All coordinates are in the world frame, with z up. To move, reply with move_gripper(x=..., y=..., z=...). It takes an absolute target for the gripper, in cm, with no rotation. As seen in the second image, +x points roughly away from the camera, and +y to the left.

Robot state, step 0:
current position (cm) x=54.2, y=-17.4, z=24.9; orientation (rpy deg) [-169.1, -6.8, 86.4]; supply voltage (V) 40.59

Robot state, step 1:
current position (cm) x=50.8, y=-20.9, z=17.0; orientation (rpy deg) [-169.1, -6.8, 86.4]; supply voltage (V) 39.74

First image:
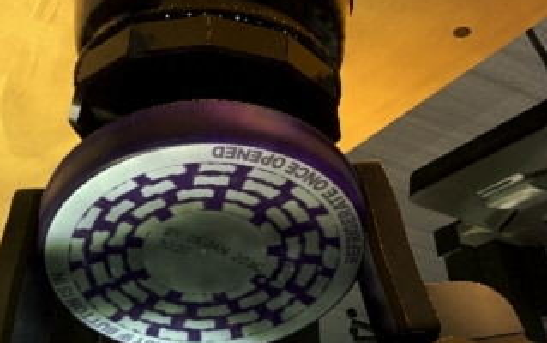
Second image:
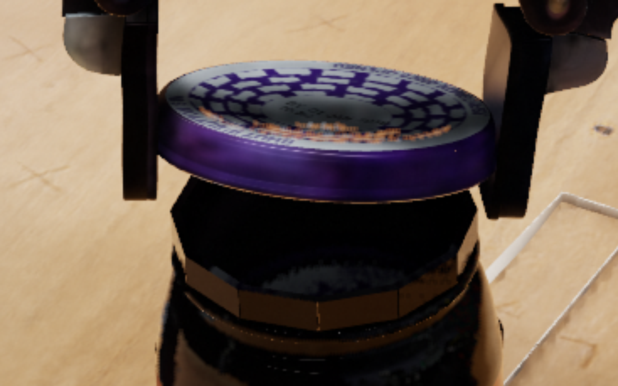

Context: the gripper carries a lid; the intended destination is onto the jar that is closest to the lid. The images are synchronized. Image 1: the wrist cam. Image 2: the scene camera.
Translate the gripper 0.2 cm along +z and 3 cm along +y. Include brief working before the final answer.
Now at x=50.8, y=-20.9, z=17.0
Move by x=0.0, y=3.0, z=0.2
x: 50.8 + 0.0 = 50.8
y: -20.9 + 3.0 = -17.9
z: 17.0 + 0.2 = 17.2
So: move_gripper(x=50.8, y=-17.9, z=17.2)
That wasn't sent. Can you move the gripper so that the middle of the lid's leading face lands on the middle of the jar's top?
move_gripper(x=51.5, y=-20.9, z=15.1)
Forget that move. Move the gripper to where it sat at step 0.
move_gripper(x=54.2, y=-17.4, z=24.9)
